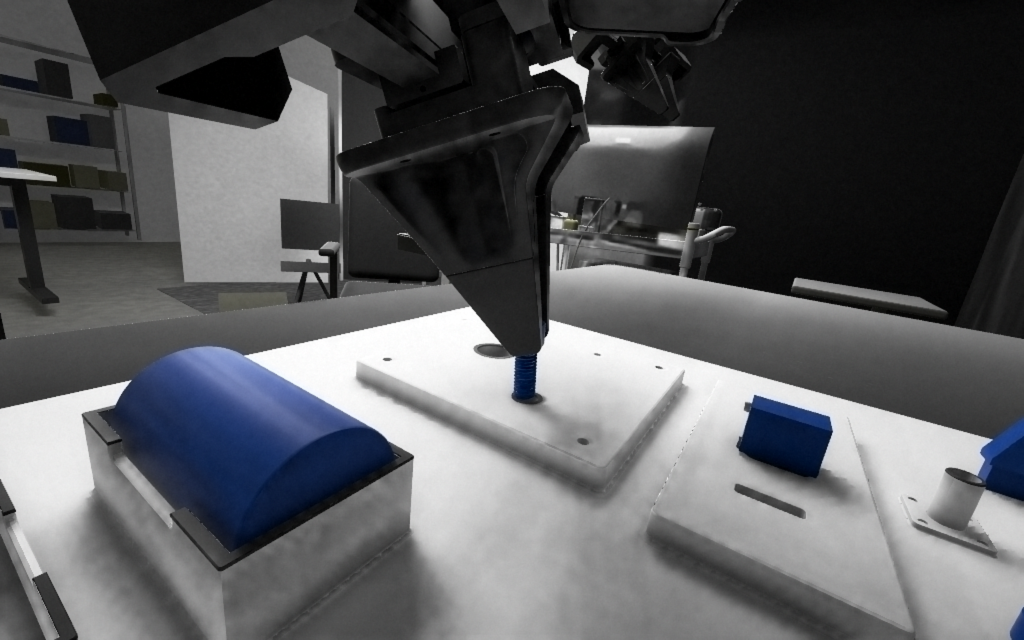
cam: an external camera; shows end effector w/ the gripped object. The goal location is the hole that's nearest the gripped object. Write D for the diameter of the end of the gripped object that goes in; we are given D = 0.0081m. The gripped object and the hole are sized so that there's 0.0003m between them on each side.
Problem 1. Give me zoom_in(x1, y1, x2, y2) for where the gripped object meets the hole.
zoom_in(480, 340, 580, 440)
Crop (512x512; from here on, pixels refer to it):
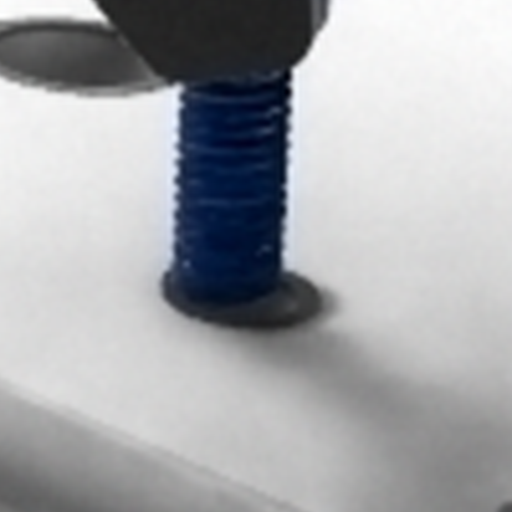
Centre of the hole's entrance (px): [239, 291]
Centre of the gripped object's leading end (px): [226, 282]
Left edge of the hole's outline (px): [179, 283]
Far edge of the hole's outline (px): [243, 266]
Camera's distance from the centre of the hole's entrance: 16.0 cm
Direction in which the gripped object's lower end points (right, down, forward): [-0.03, 0.96, 0.27]
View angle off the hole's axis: 65°
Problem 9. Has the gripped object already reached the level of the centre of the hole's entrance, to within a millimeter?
Yes
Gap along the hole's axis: 0.9 mm
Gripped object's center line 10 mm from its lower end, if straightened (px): [243, 154]
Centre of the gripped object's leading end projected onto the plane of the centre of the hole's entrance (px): [225, 294]
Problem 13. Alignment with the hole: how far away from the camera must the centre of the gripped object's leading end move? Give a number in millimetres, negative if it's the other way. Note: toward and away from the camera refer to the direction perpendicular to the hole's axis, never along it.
0.7
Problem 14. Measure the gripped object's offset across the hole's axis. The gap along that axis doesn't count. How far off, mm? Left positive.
1.0 mm
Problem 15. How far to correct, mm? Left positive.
-1.0 mm
